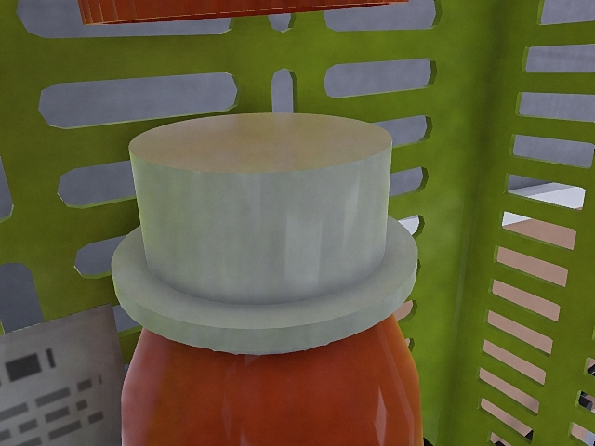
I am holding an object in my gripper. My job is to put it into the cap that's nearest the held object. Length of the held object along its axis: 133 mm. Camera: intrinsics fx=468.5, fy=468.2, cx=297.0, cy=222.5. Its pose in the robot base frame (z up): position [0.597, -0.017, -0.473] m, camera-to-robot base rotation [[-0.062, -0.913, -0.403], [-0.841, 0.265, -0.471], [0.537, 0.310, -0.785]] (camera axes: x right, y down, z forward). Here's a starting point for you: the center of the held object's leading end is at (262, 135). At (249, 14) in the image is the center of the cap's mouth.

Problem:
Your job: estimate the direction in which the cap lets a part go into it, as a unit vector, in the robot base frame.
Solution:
[1.00, 0.00, -0.01]
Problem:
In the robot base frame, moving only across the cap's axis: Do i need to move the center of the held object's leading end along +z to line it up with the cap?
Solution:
No
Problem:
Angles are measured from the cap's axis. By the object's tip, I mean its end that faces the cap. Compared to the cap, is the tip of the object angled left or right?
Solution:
Right.
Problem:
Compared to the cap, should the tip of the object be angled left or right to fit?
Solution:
Left.
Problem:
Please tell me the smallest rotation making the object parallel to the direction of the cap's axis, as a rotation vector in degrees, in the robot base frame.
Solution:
[0, 1, 3]
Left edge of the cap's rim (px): (105, 24)
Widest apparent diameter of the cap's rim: 291 px
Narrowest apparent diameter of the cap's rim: 7 px
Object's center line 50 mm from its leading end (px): (274, 418)
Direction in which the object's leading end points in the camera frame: [-0.01, -0.92, -0.39]
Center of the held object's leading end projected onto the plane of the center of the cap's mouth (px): (250, 13)
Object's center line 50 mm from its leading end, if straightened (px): (289, 416)
